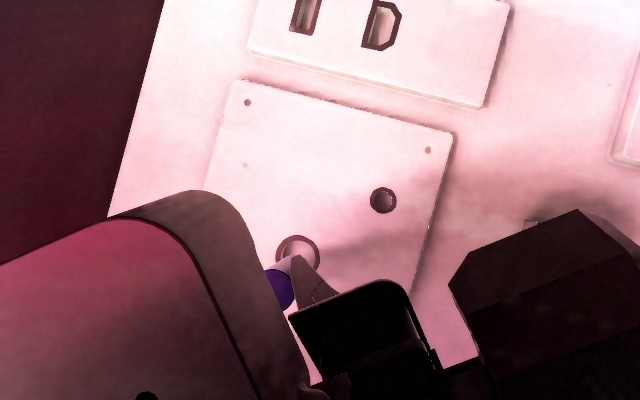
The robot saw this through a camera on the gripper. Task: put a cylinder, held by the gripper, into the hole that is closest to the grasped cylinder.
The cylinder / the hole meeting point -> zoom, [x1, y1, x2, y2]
[230, 220, 330, 320]
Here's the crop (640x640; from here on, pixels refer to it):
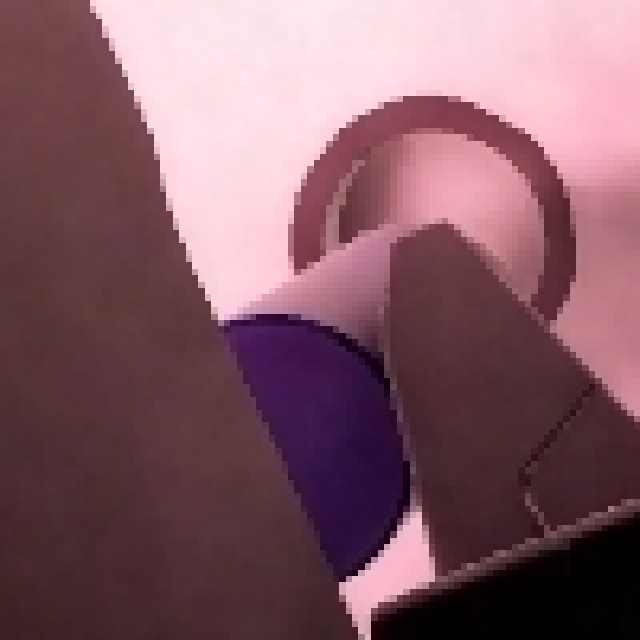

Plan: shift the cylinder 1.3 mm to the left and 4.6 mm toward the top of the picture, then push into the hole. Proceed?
Yes. It's already straight, so go ahead.
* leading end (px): (416, 335)
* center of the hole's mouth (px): (433, 244)
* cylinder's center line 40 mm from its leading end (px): (302, 427)
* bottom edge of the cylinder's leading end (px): (416, 449)
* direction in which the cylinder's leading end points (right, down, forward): [0.12, 0.00, 0.99]

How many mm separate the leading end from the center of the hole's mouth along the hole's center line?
Unclear from nearly end-on: probably 7 to 34 mm. A look from the side would settle it.
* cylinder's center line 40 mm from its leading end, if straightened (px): (313, 427)
